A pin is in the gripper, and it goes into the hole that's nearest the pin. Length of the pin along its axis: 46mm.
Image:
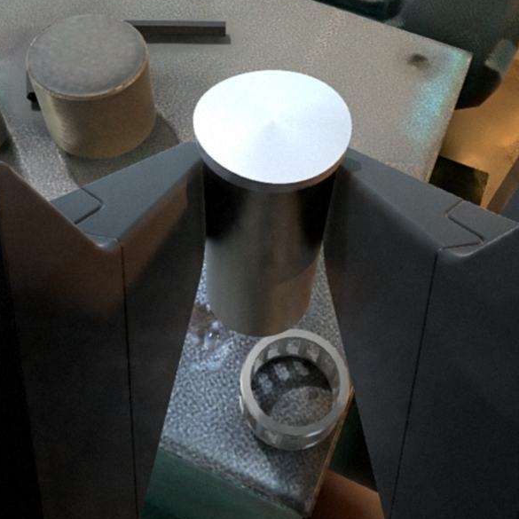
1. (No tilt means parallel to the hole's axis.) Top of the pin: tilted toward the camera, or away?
Away
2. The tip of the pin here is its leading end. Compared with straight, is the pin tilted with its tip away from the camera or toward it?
It's tilted with its tip toward the camera.
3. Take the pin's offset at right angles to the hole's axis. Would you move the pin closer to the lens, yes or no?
Yes
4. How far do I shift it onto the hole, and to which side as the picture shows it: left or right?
10.8 mm to the right
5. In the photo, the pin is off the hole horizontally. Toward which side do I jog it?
The right side
